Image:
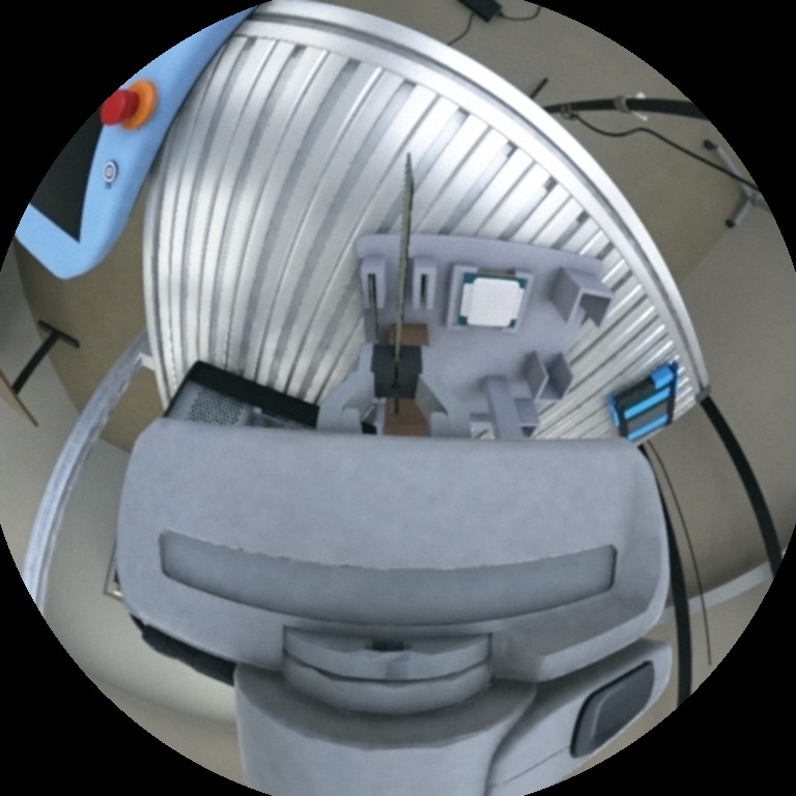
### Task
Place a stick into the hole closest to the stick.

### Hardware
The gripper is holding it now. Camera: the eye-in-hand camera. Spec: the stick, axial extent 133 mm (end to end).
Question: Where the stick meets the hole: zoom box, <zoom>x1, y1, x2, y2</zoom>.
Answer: <zoom>230, 220, 550, 540</zoom>
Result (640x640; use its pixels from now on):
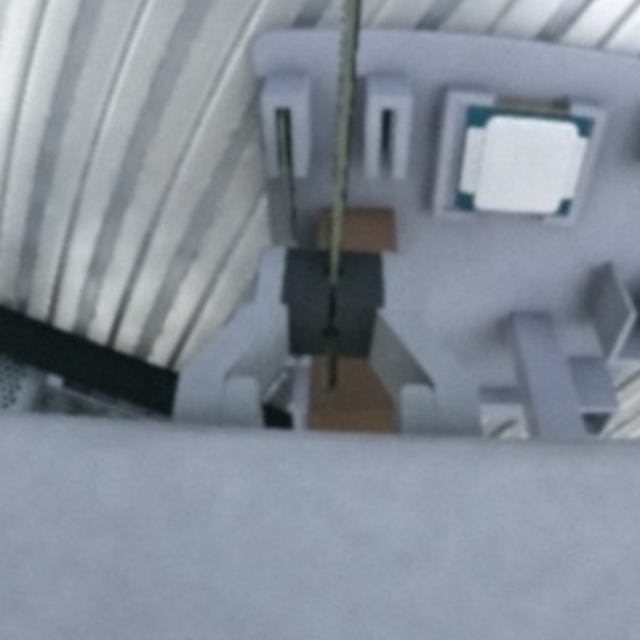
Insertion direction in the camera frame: [0.00, 0.65, 0.76]
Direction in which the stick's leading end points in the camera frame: [-0.04, 0.52, 0.85]
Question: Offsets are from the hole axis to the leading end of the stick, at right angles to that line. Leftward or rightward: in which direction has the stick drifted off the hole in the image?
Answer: Leftward
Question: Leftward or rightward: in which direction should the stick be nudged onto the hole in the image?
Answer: Rightward
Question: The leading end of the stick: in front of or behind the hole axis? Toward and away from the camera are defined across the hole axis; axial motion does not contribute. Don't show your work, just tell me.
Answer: In front
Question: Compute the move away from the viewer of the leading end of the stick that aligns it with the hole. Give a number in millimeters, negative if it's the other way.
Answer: 17.0
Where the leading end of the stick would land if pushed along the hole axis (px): [326, 392]
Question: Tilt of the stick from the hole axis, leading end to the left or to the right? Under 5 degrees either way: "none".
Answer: none
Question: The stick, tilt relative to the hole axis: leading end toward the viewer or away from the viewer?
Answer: Away
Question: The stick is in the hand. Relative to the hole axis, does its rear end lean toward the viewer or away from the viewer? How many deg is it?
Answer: 9 degrees toward
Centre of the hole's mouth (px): [333, 351]
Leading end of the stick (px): [326, 373]
